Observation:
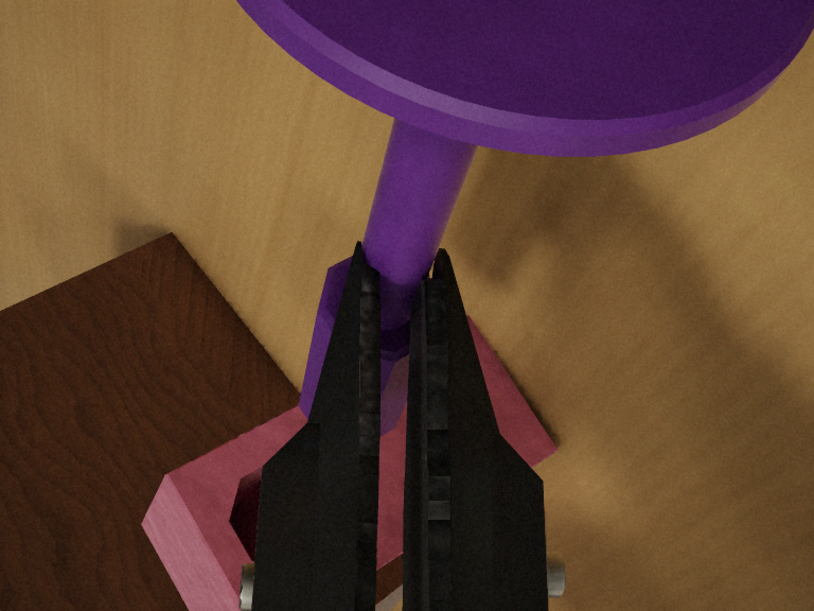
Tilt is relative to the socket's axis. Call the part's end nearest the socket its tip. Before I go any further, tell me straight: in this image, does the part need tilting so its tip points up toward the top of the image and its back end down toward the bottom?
Yes

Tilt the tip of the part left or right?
Left

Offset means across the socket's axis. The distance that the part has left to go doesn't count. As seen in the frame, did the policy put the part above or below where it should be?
Above

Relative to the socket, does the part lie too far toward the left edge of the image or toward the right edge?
It lies too far toward the right edge.

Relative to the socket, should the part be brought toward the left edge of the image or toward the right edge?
It should be brought toward the left edge.

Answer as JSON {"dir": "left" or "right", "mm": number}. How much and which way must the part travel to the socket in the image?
{"dir": "left", "mm": 3.9}
